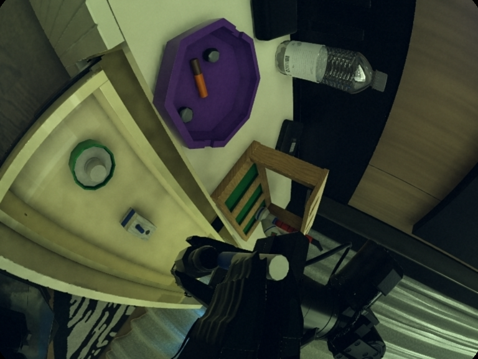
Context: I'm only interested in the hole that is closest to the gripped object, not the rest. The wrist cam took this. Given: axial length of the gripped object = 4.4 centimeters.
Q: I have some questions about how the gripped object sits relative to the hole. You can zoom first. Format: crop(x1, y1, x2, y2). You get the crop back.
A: crop(160, 210, 260, 310)
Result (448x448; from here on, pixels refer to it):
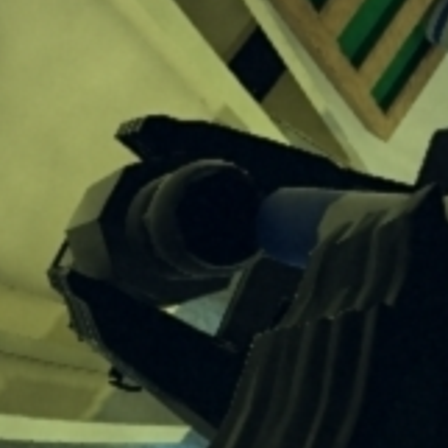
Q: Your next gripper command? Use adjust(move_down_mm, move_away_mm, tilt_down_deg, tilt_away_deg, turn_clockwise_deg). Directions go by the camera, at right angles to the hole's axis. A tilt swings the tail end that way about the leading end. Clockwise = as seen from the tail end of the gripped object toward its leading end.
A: adjust(-2.8, -6.7, -9, 0, 0)
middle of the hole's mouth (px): (221, 216)
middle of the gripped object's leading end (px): (287, 224)
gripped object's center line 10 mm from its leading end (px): (326, 231)
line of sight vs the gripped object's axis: 25°
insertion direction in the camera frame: [-0.44, 0.43, 0.79]
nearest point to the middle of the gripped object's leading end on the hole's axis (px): (227, 214)
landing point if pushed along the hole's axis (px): (279, 226)
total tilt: 9°
